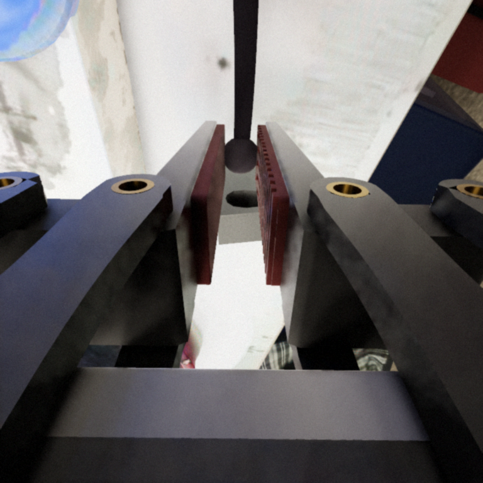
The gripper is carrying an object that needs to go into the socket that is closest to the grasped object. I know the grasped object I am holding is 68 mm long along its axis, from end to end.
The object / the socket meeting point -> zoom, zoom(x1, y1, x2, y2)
zoom(120, 20, 420, 320)
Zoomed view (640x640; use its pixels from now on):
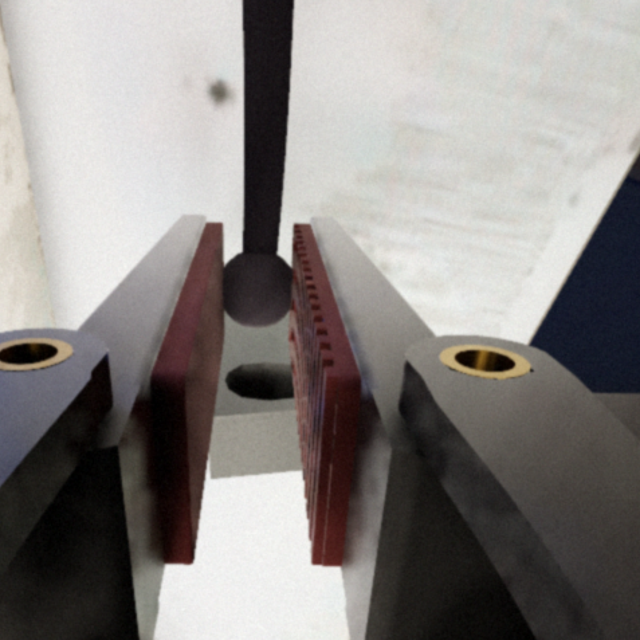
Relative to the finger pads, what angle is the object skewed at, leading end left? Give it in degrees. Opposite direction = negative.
0
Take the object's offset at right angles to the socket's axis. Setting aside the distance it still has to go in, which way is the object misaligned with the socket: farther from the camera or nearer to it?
Nearer
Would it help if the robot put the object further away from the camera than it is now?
Yes
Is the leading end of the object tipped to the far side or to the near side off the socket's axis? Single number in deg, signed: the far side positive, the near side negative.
-5
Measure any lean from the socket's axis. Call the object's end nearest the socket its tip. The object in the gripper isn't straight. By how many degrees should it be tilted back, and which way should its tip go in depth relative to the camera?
5°, tip away from the camera
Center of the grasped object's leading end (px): [257, 326]
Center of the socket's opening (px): [267, 380]
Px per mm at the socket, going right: 4.4
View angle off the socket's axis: 56 degrees
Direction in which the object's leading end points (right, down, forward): [-0.01, 0.80, 0.60]
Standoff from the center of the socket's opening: 20.7 mm
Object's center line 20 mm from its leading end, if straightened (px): [257, 220]
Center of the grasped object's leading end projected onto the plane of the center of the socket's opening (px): [256, 413]
